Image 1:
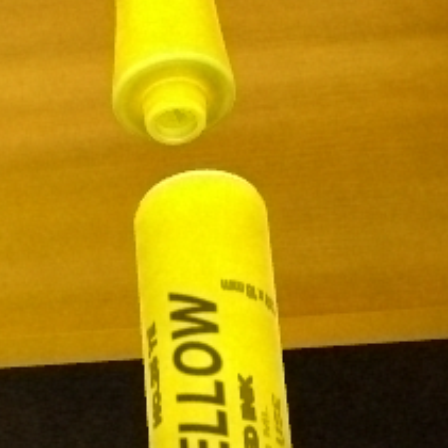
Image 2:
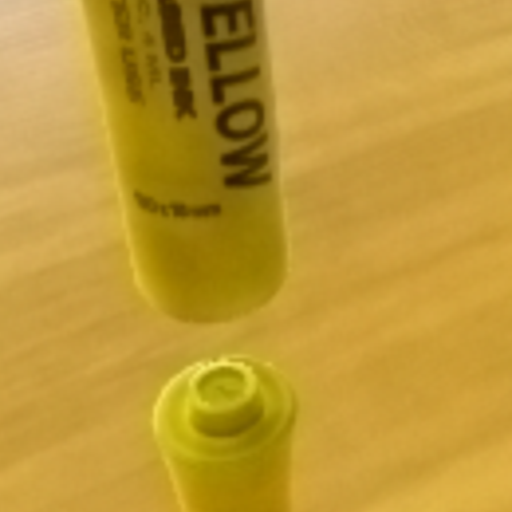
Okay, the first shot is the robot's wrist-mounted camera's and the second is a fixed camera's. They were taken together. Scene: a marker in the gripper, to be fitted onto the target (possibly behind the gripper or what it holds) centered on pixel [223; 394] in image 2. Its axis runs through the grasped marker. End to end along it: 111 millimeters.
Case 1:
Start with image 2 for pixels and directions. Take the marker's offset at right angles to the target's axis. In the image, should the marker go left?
Yes
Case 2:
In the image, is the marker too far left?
No
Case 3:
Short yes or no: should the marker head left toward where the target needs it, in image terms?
Yes
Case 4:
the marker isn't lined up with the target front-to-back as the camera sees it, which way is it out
back, away from the camera
